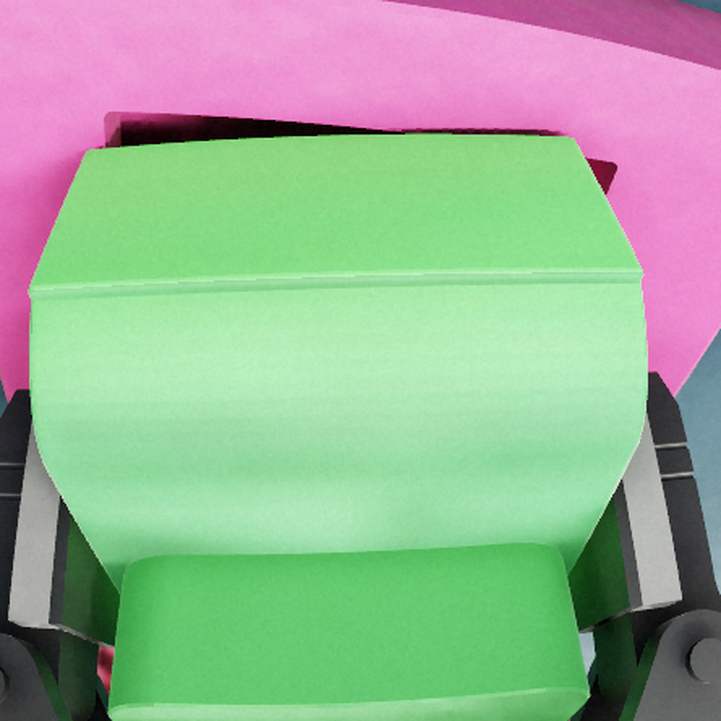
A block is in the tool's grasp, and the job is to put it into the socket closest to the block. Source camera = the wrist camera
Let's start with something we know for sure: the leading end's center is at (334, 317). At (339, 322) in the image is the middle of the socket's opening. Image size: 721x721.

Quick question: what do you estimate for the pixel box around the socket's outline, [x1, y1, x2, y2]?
[103, 111, 619, 456]

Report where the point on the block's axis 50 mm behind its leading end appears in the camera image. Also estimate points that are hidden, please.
(348, 643)

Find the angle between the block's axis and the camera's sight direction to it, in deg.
44.2°

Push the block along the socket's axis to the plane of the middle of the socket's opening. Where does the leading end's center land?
(333, 309)

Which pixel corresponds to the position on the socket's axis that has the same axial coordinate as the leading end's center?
(339, 330)

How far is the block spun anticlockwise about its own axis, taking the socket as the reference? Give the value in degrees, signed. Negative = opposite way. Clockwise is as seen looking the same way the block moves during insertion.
8.5

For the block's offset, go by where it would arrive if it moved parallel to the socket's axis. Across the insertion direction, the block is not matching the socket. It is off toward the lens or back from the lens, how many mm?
Toward the lens, 3 mm.

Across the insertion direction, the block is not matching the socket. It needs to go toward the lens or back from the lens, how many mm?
Back from the lens, 3 mm.
